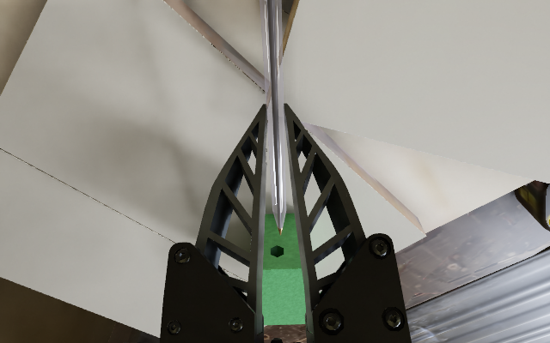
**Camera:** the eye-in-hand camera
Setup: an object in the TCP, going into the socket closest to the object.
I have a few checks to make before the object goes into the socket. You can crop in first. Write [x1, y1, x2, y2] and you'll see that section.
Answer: [240, 170, 350, 280]
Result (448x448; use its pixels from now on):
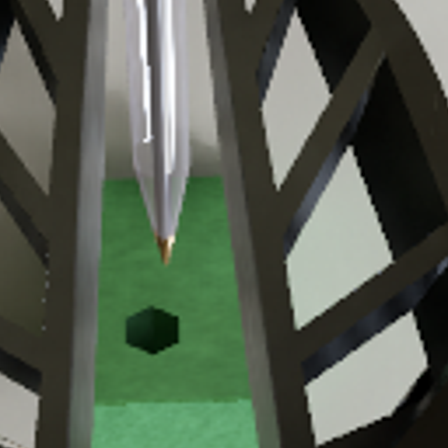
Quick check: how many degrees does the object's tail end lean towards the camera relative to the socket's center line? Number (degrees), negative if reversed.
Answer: 1
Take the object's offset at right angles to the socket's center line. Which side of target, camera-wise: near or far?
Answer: Near.
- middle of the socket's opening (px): (152, 330)
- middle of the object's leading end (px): (165, 262)
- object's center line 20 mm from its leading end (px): (161, 153)
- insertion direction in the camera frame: [0.04, 0.79, 0.61]
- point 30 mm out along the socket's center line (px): (144, 176)
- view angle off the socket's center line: 39°
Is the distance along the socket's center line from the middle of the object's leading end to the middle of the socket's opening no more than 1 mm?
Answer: no
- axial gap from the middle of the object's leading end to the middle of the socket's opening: 15.7 mm
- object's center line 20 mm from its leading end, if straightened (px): (161, 152)
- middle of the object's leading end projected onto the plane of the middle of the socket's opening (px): (168, 339)
